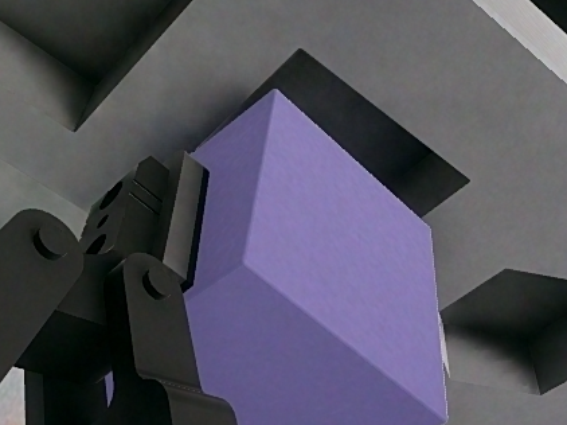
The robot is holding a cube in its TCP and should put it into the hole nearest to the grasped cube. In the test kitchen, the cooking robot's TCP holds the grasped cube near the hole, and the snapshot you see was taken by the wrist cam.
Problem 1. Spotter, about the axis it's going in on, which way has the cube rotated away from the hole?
Clockwise

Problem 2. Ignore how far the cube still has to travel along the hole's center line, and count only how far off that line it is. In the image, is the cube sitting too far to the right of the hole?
No

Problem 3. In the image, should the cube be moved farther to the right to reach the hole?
Yes

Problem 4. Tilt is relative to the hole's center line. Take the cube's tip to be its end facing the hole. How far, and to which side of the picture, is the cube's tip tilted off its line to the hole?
2.0° to the right

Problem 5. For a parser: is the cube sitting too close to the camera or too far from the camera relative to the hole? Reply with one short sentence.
It is too far from the camera.

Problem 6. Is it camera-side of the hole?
No.
